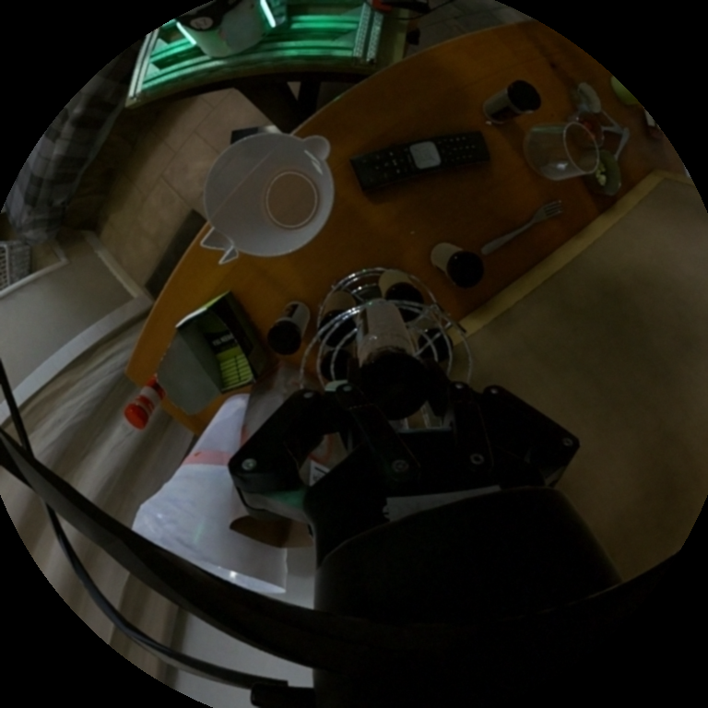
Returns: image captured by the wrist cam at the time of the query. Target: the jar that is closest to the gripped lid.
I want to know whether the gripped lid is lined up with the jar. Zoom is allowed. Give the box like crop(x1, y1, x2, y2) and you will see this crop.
crop(300, 320, 430, 450)
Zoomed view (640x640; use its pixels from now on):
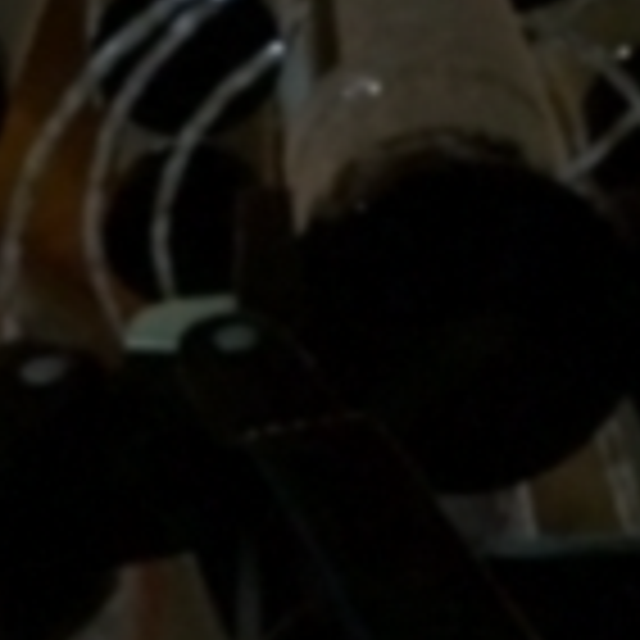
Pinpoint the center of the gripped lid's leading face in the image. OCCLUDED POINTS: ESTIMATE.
(455, 301)
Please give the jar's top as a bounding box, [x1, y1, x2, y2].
[289, 67, 569, 306]
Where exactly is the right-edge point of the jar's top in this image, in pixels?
(569, 164)
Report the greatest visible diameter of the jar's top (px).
283 px
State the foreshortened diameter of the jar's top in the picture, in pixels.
237 px
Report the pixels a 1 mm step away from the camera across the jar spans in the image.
5.7
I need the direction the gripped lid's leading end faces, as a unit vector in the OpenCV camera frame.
[0.00, -0.29, 0.96]
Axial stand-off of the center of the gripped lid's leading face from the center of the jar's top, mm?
26 mm
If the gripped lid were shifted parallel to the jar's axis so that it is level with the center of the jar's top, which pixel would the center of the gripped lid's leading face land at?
(433, 196)
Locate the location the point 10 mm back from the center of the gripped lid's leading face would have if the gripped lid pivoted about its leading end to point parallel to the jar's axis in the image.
(464, 350)
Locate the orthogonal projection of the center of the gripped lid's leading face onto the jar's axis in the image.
(452, 299)
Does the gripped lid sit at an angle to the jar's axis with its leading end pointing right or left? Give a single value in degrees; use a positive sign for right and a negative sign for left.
-3.3
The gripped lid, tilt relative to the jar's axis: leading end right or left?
left
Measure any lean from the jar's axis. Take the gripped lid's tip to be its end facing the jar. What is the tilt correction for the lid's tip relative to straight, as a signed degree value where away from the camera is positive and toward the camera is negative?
-13.8°
